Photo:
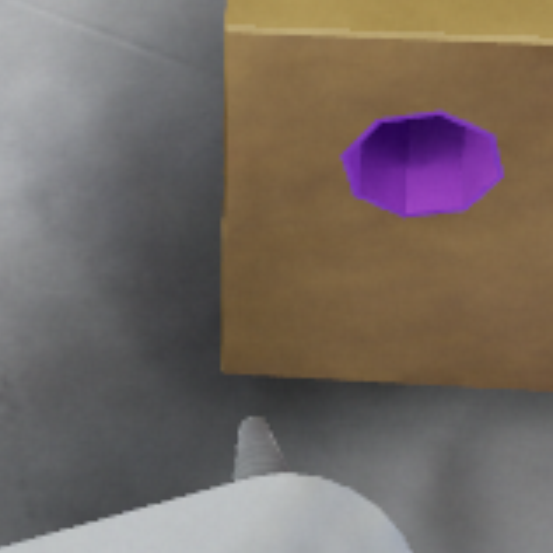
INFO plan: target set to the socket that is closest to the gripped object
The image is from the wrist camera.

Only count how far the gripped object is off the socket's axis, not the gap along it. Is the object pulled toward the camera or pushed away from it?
pushed
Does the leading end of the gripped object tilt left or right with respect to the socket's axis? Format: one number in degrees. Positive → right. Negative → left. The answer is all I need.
-12
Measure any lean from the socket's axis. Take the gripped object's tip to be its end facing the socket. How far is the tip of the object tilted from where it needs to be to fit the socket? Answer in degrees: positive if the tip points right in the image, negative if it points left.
-12°
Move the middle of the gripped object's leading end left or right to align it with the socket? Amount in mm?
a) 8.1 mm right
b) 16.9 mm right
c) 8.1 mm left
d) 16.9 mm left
b
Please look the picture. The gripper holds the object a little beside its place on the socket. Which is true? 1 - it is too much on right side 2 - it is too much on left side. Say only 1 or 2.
2
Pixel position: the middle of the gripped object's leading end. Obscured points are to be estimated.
(252, 421)
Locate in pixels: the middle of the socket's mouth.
(422, 166)
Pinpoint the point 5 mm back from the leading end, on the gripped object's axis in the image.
(258, 458)
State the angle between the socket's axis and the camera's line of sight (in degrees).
49
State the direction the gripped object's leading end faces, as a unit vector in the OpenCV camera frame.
[-0.09, -0.85, 0.52]
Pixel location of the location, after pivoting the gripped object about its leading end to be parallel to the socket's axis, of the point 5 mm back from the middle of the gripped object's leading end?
(249, 460)
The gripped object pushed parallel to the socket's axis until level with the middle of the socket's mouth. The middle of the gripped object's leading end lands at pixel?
(268, 224)
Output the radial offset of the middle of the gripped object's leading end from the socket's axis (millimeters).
20.1
